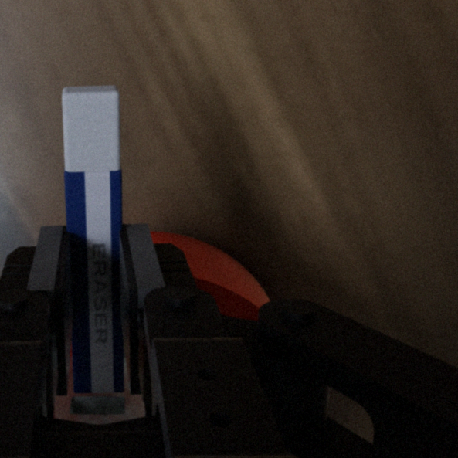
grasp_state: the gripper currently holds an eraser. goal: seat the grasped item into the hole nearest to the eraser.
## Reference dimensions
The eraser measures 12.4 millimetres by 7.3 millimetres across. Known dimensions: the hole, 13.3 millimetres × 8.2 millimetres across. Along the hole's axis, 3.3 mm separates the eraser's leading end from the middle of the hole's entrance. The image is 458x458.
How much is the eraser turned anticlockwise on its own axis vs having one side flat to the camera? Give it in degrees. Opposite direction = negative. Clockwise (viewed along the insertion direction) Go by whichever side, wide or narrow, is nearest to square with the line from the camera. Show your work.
Across its leading end, its midline runs from (73, 385) to (123, 383)
Square to the camera, that would run from (73, 384) to (123, 384)
So it's rolled about 0°
Answer: 0

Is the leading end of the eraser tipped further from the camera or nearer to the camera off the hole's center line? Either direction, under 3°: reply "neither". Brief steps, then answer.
If it were straight, the eraser would be seen about 61° from end-on
It's seen about 52° from end-on
Its back end leans 61 - 52 = 9° nearer to the camera, so its leading end points further from the camera
Answer: further

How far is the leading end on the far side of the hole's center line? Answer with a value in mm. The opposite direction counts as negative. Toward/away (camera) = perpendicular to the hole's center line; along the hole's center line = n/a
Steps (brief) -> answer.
Leading end at (98, 384), hole at (97, 405)
Gap along the axis ≈ 3.3 mm
Pushed straight in, it lands at (99, 396)
Its miss has a component of 8.7 px further from the camera
Scale that way ≈ 2.12 px/mm
Offset = 8.7 / 2.12 = 4.1 mm
Answer: 4.1

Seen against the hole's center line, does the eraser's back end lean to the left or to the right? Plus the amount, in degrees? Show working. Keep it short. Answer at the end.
Leading end at (98, 384)
50 mm back along its center line: (93, 199)
If it were straight, that would be at (91, 189)
The difference has a component of 1.6 px to the right
At about 4.39 px/mm, that's 1.6 / 4.39 = 0.4 mm
Its back end leans asin(0.4 / 50) = 0° that way
Answer: 0°

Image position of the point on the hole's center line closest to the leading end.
(97, 392)
